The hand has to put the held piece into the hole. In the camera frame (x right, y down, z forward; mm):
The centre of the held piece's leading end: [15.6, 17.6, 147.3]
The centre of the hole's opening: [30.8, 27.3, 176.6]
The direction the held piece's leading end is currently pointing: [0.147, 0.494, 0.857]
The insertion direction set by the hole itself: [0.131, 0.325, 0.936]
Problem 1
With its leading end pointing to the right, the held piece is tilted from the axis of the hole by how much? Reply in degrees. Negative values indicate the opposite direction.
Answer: 1
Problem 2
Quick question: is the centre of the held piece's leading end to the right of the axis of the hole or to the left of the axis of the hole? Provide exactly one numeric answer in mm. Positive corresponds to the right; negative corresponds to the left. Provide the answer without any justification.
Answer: -11.0
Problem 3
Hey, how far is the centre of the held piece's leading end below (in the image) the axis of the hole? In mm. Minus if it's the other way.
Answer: 0.4
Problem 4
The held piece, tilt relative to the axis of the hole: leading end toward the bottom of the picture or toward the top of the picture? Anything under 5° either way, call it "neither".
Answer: Down
